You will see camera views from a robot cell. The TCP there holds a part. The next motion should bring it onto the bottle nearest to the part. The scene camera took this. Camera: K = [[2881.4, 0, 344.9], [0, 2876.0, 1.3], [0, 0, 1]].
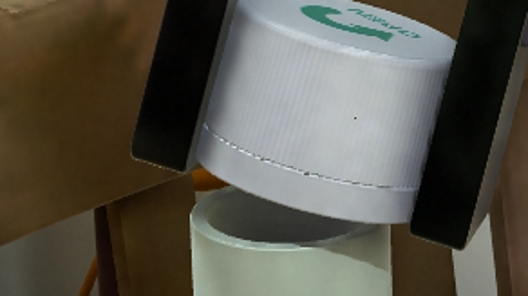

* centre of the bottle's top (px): (290, 210)
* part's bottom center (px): (312, 180)
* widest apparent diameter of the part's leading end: 246 px
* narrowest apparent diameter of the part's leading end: 62 px
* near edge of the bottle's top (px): (291, 248)
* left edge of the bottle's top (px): (189, 214)
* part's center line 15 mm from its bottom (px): (342, 67)
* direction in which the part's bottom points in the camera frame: [-0.25, 0.95, 0.19]
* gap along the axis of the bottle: 5 mm
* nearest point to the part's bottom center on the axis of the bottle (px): (288, 173)
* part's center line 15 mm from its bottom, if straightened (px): (309, 66)
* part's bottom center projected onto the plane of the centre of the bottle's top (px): (313, 218)
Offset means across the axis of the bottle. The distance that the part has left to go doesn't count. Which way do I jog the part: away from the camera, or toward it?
away
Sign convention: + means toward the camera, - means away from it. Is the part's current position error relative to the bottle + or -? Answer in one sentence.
The error is +.
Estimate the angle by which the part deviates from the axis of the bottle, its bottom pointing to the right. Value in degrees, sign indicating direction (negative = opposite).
-16
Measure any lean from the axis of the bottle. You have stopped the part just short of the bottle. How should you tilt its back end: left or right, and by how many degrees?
Left, 16°
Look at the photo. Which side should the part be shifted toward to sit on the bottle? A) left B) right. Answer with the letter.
A
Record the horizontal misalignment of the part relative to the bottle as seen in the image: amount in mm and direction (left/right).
3 mm right
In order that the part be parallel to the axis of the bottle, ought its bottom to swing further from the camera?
yes
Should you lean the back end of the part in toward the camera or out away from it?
toward
